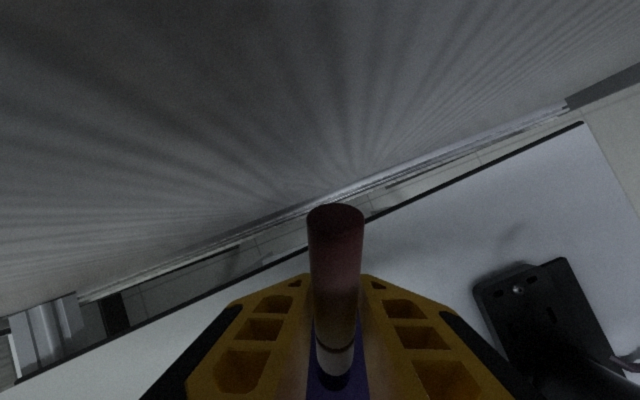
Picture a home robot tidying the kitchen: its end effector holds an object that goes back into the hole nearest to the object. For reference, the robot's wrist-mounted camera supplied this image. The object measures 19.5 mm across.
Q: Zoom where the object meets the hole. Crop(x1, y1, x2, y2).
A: crop(220, 210, 410, 400)
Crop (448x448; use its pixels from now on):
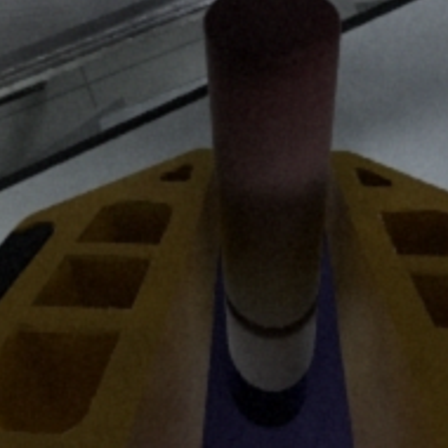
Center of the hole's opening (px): [267, 374]
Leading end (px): [270, 339]
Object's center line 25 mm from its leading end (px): [271, 275]
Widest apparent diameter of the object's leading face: 100 px
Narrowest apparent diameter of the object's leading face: 85 px
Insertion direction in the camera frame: [-0.05, 0.90, 0.44]
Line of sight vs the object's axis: 24°
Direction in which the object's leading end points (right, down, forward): [0.03, 0.89, 0.46]
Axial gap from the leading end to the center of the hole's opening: 20.5 mm
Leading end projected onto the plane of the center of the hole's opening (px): [263, 383]
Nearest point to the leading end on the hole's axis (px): [274, 329]
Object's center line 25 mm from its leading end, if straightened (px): [281, 272]
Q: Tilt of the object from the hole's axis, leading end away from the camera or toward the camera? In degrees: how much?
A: 2° away
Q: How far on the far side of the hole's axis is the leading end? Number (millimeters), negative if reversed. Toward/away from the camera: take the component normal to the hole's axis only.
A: -2.1
